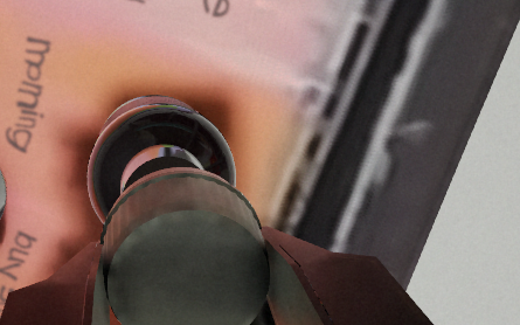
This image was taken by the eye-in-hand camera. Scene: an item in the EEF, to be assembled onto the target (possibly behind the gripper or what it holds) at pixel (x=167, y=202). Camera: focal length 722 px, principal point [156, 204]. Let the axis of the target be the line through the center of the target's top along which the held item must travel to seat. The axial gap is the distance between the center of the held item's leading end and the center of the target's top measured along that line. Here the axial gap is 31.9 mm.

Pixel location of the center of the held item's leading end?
[179, 235]
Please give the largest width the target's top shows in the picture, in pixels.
93 px
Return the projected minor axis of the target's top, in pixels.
90 px
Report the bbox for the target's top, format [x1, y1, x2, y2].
[121, 156, 214, 247]
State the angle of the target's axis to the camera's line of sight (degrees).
11°
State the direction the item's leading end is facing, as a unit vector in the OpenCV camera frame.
[-0.06, -0.40, 0.92]
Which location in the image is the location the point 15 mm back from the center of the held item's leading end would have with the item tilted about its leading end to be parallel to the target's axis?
[185, 256]
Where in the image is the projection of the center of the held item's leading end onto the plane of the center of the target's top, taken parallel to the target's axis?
[170, 203]
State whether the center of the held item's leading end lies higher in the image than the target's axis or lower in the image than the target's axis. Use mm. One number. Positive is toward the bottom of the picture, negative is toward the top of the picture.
0
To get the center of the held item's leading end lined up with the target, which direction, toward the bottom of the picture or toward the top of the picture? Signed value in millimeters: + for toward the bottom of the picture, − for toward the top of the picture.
0
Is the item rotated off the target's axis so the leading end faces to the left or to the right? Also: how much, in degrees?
Left, 1°
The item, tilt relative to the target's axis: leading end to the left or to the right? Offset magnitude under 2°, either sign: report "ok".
ok
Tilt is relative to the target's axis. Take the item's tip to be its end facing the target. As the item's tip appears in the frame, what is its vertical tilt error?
Tip tilted up
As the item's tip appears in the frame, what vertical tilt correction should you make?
Tip tilted down
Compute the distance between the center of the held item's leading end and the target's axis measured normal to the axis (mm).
1 mm
